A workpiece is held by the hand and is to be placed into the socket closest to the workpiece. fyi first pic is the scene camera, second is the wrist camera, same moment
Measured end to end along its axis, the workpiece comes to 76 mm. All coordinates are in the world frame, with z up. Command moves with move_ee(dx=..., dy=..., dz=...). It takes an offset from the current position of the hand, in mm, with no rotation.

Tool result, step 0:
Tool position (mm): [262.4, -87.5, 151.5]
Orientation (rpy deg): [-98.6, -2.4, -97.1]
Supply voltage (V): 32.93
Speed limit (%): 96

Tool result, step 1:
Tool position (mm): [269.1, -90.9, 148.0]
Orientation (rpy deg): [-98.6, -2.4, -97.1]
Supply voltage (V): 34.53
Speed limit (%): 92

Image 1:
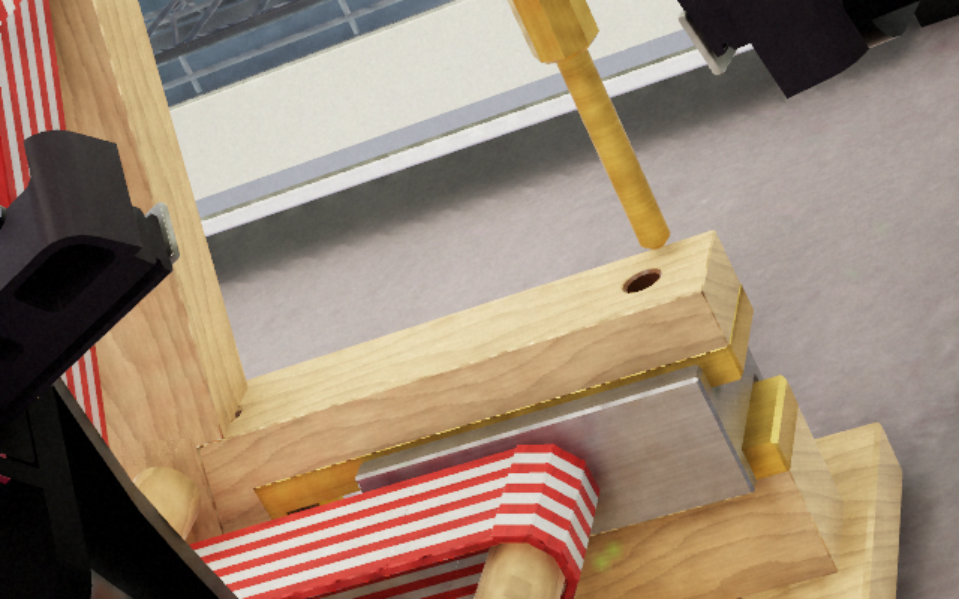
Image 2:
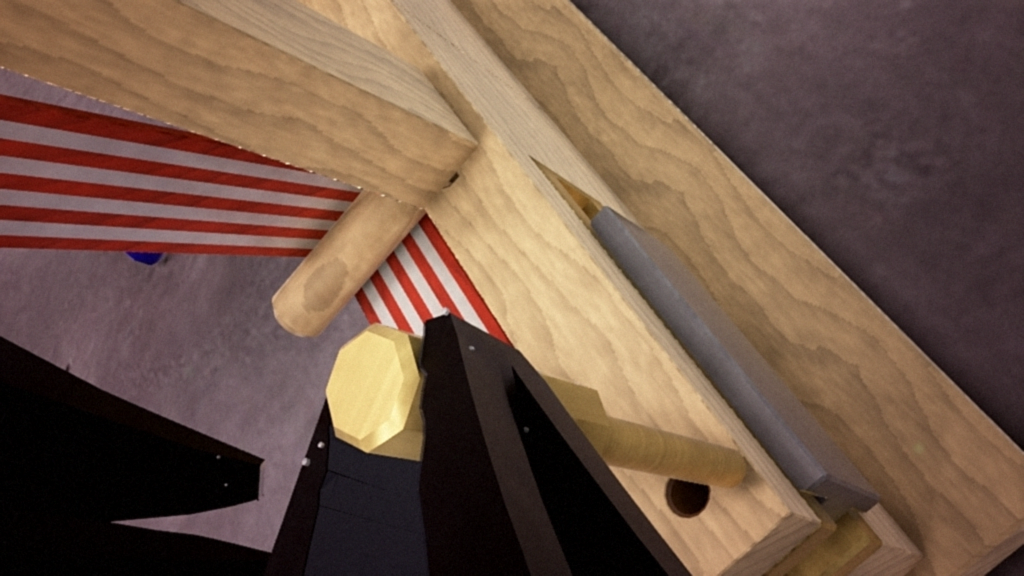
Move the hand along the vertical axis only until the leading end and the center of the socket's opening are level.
move_ee(dx=0.0, dy=0.0, dz=-1.7)
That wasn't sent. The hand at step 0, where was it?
[262.4, -87.5, 151.5]
